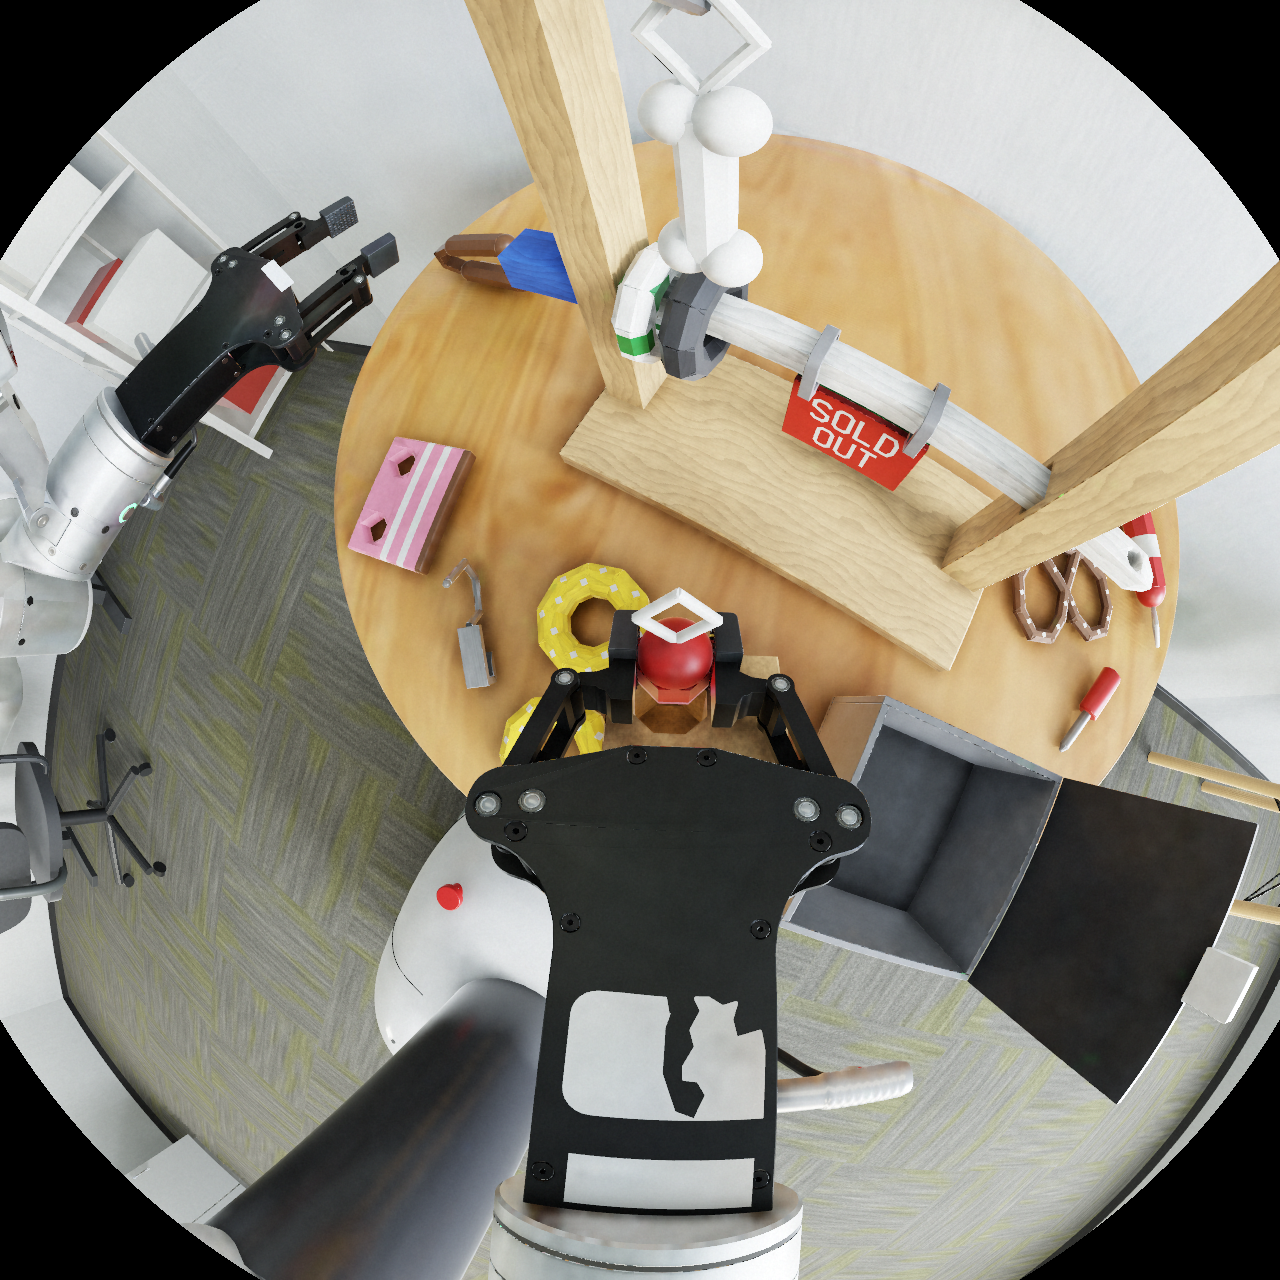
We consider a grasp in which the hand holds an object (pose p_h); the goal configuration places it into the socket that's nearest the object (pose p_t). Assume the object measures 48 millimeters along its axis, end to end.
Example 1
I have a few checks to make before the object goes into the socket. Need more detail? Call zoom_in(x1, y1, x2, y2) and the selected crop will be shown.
zoom_in(500, 440, 880, 820)
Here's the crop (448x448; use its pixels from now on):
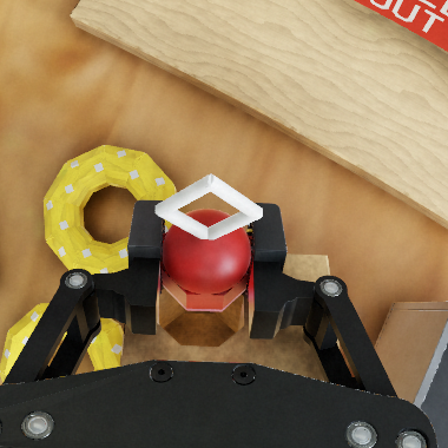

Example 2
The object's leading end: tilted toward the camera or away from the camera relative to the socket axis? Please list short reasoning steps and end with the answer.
Leading end at (205, 272)
30 mm back along its center line: (208, 221)
If it were straight, that would be at (211, 192)
The difference has a component of 25.9 px toward the camera
At about 3.18 px/mm, that's 25.9 / 3.18 = 8.1 mm
Its tail end leans asin(8.1 / 30) = 16° that way, so its leading end points away from the camera
Answer: Away

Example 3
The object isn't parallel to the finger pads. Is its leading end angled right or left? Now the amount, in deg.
0 deg

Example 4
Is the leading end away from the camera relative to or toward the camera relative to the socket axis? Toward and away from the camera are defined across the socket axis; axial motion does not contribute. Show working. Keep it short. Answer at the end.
Leading end at (205, 272), socket at (200, 308)
Gap along the axis ≈ 5.2 mm
Pushed straight in, it lands at (204, 284)
Its miss has a component of 25.1 px away from the camera
Scale that way ≈ 3.02 px/mm
Offset = 25.1 / 3.02 = 8.3 mm
Answer: Away

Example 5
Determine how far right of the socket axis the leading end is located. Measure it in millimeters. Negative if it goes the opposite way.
0.5
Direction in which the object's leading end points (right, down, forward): [0.04, 0.43, 0.90]
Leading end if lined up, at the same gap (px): (201, 297)
